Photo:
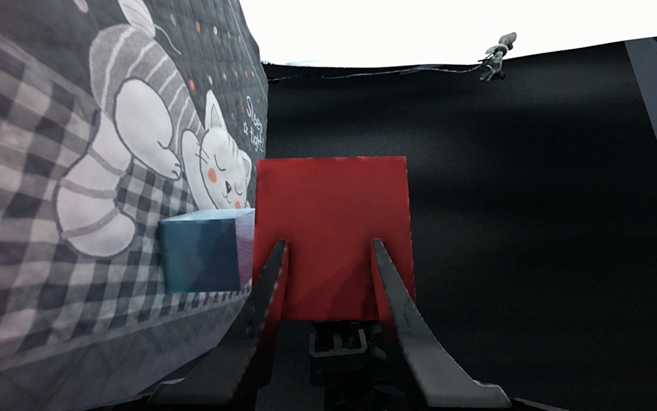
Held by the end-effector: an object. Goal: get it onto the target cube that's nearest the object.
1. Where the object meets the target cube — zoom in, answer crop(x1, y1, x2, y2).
crop(180, 90, 450, 360)
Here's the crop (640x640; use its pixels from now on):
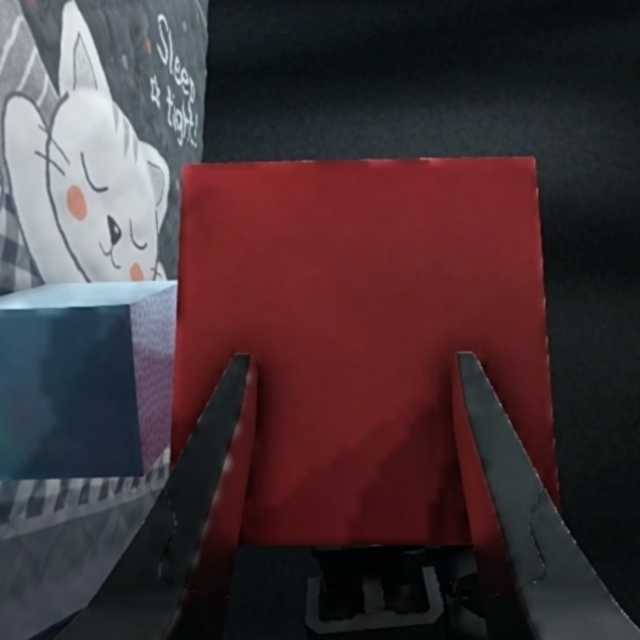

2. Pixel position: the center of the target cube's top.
(167, 366)

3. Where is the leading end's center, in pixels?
(221, 351)

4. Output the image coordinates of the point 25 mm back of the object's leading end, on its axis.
(291, 350)

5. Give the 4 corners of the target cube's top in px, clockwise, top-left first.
(130, 303), (186, 279), (194, 412), (143, 478)

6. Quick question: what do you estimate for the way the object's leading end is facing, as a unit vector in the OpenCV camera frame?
[-1.00, 0.01, 0.02]

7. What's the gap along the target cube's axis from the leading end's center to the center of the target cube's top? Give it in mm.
24.8 mm

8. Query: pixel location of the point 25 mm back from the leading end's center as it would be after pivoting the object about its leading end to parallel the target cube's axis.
(291, 349)

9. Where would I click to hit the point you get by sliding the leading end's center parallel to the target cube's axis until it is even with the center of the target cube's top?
(151, 353)

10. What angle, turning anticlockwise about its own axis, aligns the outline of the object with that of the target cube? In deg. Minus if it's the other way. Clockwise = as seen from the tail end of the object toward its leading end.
+18

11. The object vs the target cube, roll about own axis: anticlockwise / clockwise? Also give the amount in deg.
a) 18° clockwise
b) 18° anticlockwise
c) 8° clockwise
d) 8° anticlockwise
a

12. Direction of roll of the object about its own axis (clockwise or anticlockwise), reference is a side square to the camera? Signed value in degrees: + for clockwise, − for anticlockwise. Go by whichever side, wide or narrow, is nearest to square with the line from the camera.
+3

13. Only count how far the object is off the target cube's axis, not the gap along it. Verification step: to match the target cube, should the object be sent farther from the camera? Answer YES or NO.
YES

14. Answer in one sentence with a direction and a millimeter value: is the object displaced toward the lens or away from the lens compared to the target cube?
It is displaced 16.6 mm toward the lens.

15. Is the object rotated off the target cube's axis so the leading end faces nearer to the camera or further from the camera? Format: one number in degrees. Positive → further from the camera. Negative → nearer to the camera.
0

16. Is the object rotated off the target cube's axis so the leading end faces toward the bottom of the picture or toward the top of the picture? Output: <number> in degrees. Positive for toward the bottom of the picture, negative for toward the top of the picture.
-1
